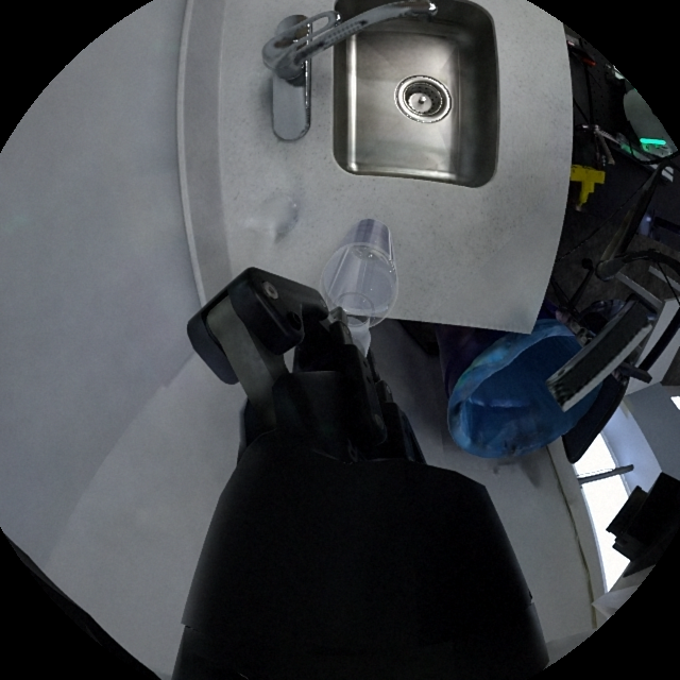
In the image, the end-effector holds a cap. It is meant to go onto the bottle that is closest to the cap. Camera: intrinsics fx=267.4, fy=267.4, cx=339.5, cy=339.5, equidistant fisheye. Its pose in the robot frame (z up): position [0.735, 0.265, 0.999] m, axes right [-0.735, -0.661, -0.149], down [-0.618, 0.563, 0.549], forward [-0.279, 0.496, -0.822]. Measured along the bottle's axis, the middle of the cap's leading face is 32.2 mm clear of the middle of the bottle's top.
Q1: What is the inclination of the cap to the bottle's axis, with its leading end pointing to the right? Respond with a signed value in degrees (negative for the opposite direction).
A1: 6

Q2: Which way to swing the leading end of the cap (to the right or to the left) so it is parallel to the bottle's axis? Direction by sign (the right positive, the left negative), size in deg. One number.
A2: -6

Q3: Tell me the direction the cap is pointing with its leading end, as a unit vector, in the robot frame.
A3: [-0.06, -0.10, -0.99]

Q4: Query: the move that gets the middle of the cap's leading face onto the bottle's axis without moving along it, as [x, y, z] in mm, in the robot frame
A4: [0.2, 0.1, 0.0]
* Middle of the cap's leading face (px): (348, 336)
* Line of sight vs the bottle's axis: 28°
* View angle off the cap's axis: 37°

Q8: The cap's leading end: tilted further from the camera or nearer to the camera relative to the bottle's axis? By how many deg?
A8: Nearer, 3°

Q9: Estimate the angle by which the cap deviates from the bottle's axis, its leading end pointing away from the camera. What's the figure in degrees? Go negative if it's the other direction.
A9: -3

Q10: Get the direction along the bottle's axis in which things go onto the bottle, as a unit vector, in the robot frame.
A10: [0.00, 0.00, -1.00]
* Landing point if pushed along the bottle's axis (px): (353, 312)
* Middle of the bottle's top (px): (353, 312)
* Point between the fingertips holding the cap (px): (345, 336)
